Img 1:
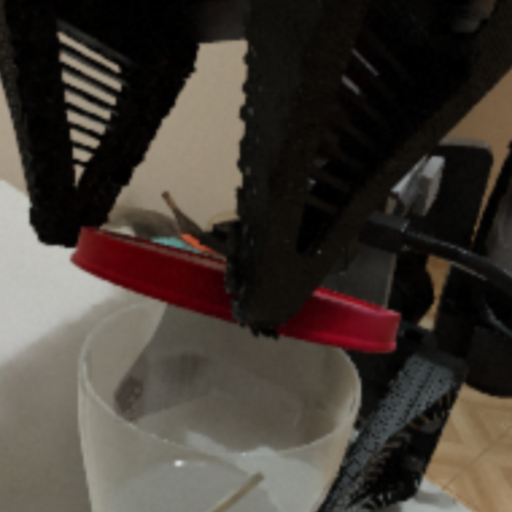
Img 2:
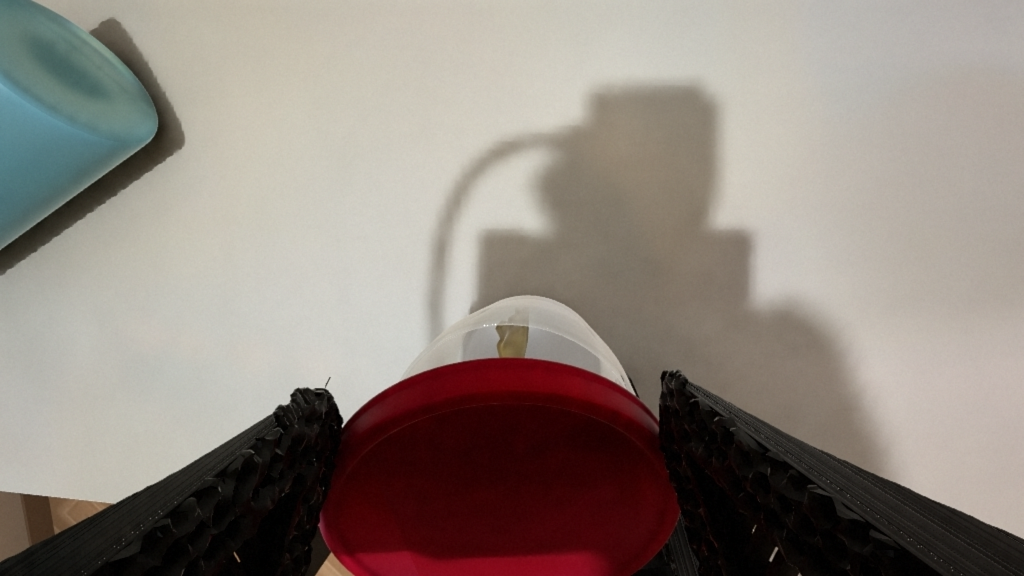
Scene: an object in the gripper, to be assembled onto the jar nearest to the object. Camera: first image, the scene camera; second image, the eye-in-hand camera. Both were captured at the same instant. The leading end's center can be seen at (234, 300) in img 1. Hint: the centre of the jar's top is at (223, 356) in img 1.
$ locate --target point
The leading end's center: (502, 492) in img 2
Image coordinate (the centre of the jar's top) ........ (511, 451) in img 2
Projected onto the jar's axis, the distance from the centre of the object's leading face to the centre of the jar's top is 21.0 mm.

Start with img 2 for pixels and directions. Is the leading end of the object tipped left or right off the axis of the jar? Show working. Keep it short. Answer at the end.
Leading end at (502, 492)
10 mm back along its center line: (503, 526)
If it were straight, that would be at (497, 516)
The difference has a component of 7.7 px right
At about 3.75 px/mm, that's 7.7 / 3.75 = 2.1 mm
Its tail end leans asin(2.1 / 10) = 12° that way, so its leading end points left
Answer: Left
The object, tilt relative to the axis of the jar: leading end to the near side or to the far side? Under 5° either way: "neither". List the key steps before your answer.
Leading end at (502, 492)
10 mm back along its center line: (503, 526)
If it were straight, that would be at (497, 516)
The difference has a component of 9.9 px to the far side
At about 3.31 px/mm, that's 9.9 / 3.31 = 3.0 mm
Its tail end leans asin(3.0 / 10) = 17° that way, so its leading end points to the near side
Answer: Near side
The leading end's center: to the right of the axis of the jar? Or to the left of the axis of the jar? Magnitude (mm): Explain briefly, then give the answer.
Leading end at (502, 492), jar at (511, 451)
Gap along the axis ≈ 21.0 mm
Pushed straight on, it lands at (510, 452)
Its miss has a component of 1.2 px left
Scale that way ≈ 2.94 px/mm
Offset = 1.2 / 2.94 = 0.4 mm
Answer: Left, 0.4 mm
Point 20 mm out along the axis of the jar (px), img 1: (232, 303)
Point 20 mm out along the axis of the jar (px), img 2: (504, 489)
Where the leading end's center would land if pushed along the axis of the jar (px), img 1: (225, 357)
